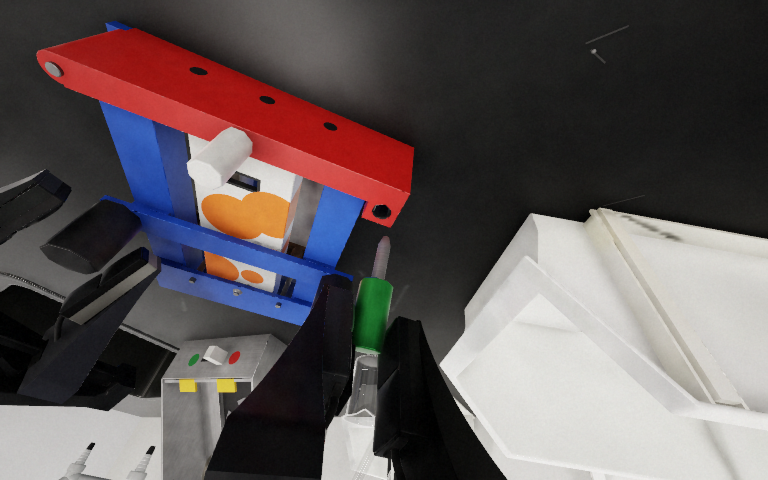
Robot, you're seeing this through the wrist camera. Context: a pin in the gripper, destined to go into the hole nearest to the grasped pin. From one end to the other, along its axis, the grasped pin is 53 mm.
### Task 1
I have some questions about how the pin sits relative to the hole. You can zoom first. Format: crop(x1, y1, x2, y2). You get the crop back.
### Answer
crop(320, 180, 450, 310)
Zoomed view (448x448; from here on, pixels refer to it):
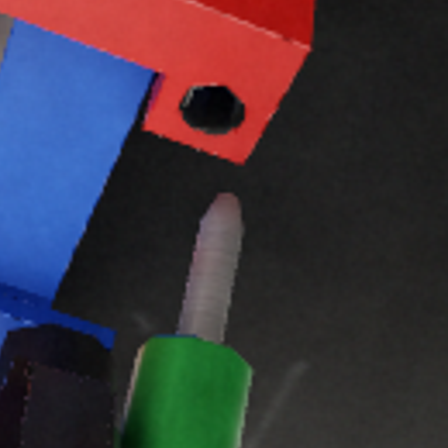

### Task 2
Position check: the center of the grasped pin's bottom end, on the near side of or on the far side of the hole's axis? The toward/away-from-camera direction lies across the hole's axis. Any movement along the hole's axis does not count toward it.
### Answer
Far side

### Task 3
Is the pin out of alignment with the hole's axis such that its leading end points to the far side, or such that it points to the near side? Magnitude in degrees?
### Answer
15° to the near side

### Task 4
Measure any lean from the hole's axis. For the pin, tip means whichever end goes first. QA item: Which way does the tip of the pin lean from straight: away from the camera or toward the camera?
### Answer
The tip leans 15° toward the camera.

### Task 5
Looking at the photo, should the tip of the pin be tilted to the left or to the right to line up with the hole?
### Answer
To the left.

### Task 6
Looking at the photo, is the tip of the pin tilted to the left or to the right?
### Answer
To the right.

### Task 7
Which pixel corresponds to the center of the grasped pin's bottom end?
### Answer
(228, 196)

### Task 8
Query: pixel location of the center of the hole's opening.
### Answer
(211, 111)

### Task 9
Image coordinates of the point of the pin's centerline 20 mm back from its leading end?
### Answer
(201, 326)

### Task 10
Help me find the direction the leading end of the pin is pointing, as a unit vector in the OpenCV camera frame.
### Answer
[0.18, -0.86, 0.48]

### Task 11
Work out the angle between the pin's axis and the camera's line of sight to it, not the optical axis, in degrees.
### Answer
61

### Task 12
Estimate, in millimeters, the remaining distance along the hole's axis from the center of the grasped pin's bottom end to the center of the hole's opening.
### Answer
8.4 mm

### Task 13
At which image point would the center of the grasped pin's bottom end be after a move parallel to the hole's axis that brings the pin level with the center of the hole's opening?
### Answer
(234, 156)

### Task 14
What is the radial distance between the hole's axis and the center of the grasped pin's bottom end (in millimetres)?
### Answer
9.1
